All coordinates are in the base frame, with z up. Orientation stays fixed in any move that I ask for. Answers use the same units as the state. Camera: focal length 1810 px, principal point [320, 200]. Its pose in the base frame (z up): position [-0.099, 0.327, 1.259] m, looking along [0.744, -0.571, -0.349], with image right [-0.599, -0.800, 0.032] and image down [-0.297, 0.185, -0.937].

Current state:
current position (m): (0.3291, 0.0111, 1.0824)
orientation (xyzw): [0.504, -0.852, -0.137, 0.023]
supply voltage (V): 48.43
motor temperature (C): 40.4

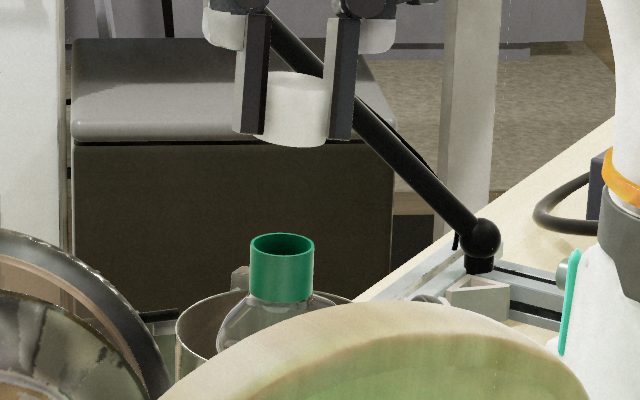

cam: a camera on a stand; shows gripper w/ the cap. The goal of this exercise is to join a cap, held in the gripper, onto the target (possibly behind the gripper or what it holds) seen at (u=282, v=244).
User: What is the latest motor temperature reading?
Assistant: 40.4 C
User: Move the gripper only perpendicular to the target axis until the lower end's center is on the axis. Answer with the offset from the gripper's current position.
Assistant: (-0.0019, 0.0025, 0.0000)
